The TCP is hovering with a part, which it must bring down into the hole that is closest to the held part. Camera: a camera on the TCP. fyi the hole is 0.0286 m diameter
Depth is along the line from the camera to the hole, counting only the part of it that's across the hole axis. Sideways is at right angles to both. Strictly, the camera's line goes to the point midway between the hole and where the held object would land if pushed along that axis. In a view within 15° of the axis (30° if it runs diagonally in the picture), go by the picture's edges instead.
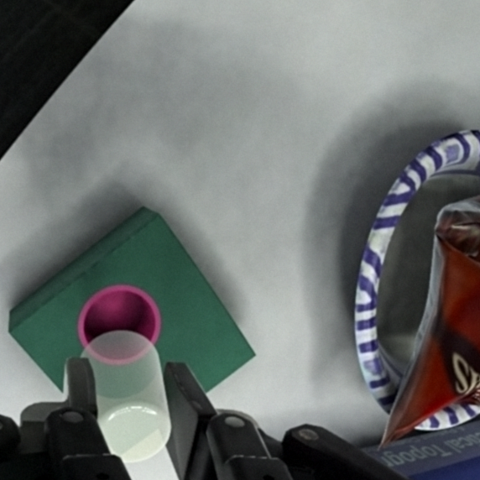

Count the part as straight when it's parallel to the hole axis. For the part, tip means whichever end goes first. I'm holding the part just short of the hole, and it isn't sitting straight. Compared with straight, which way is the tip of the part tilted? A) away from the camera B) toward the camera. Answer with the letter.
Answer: B
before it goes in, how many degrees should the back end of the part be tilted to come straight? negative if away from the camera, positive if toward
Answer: +8°
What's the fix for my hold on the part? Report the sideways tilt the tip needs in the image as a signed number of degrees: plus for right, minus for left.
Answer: -7°
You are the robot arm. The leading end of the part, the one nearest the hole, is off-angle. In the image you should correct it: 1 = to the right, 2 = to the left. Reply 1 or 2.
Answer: 2
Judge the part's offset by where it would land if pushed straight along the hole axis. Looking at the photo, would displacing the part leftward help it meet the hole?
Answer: No
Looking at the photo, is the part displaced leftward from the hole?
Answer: Yes
